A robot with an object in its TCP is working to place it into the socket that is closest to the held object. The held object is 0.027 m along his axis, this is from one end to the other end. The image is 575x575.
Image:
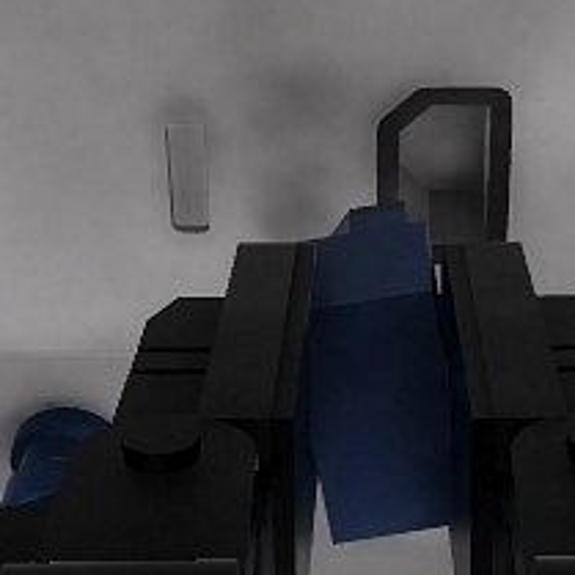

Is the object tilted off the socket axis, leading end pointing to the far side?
yes

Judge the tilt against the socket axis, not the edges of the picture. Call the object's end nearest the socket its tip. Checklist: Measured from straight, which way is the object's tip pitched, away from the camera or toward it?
The tip is pitched 15° away from the camera.

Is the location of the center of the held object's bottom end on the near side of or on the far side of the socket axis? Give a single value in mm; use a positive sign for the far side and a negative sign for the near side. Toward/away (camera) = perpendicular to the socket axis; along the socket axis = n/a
-3.1

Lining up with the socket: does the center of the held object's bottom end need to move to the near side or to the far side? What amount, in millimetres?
far side, 3.1 mm

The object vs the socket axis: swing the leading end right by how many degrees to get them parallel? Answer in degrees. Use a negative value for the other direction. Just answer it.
1

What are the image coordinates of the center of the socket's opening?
(443, 178)

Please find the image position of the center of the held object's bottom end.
(379, 291)

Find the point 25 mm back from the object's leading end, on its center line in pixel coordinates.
(380, 410)

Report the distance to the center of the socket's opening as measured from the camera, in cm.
19.3 cm

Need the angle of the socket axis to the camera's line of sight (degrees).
34°

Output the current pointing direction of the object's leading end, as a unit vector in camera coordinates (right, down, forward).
[-0.02, -0.28, 0.96]

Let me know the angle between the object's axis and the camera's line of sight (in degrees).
23°

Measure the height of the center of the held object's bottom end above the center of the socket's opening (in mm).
24.3 mm

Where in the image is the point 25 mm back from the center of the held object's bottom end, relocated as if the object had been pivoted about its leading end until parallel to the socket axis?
(373, 474)

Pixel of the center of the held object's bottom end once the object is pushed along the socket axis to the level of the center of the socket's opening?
(385, 153)

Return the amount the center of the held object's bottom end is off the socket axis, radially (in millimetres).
7.1 mm
